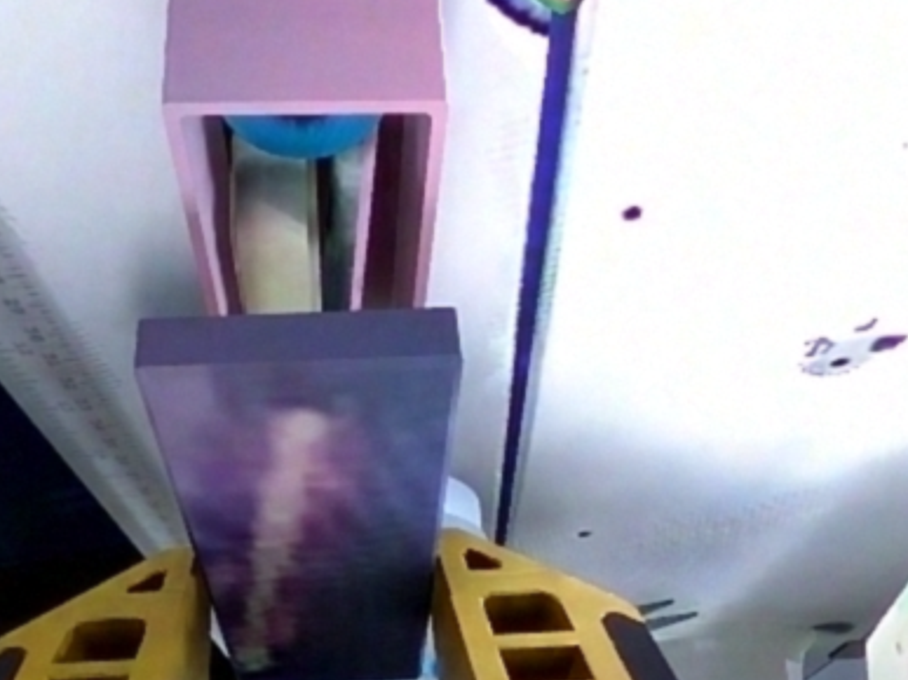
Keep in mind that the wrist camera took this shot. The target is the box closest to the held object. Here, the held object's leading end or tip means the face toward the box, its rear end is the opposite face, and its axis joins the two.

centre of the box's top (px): [316, 340]
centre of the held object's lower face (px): [318, 528]
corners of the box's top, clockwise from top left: [160, 104], [445, 101], [403, 470], [244, 473]
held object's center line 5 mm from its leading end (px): [318, 556]
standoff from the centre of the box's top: 28.3 mm
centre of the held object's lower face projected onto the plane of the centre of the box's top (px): [315, 375]
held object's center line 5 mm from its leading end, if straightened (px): [318, 558]
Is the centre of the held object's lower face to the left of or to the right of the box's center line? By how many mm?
left, 0.3 mm
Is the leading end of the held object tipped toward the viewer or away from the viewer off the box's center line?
away
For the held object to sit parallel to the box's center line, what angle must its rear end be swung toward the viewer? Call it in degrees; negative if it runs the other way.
-7
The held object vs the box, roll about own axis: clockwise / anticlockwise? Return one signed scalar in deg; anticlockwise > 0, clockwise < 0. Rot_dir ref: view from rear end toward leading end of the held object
1
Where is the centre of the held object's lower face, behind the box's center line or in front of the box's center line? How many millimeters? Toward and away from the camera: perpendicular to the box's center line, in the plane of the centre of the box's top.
behind, 10.3 mm
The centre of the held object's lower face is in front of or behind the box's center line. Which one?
behind
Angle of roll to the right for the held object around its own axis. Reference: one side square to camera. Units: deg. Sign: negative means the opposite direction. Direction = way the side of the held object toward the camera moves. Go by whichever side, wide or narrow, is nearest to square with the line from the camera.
-2
